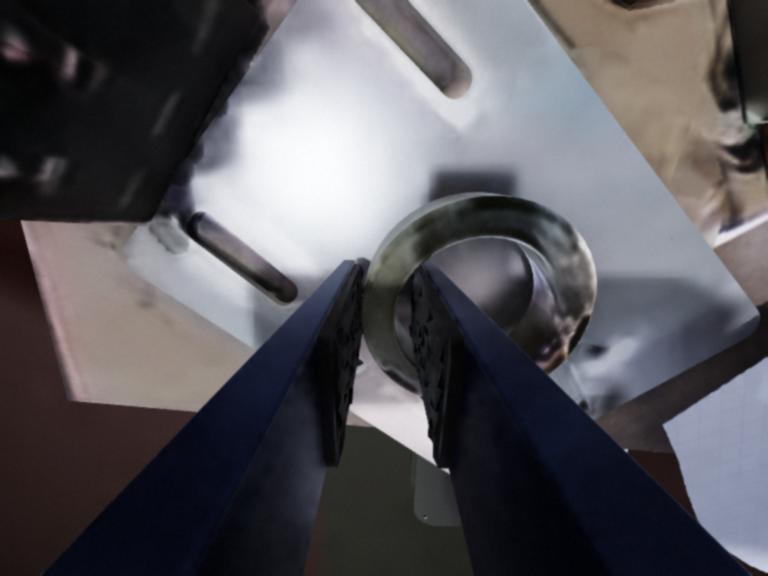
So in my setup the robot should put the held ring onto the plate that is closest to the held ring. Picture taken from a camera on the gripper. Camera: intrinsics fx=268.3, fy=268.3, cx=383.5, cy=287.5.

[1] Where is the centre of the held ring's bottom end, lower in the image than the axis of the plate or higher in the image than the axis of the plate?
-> Lower
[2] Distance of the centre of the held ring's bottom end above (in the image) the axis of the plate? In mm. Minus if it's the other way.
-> -1.5
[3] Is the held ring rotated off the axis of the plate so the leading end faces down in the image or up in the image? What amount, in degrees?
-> 6° up
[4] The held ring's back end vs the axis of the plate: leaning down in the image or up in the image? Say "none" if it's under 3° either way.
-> Down
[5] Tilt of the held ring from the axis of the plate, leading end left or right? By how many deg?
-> 0°
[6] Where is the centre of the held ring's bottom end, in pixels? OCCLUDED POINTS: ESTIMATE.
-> (463, 297)
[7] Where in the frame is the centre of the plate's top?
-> (445, 284)
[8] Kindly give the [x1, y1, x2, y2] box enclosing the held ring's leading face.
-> [365, 192, 564, 375]
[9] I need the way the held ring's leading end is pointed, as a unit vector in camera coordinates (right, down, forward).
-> [0.00, -0.39, 0.92]
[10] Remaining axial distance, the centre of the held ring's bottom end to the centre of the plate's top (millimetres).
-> 10.2 mm
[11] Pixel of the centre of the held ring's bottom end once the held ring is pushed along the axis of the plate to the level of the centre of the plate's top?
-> (455, 288)
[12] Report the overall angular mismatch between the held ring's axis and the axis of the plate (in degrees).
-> 6
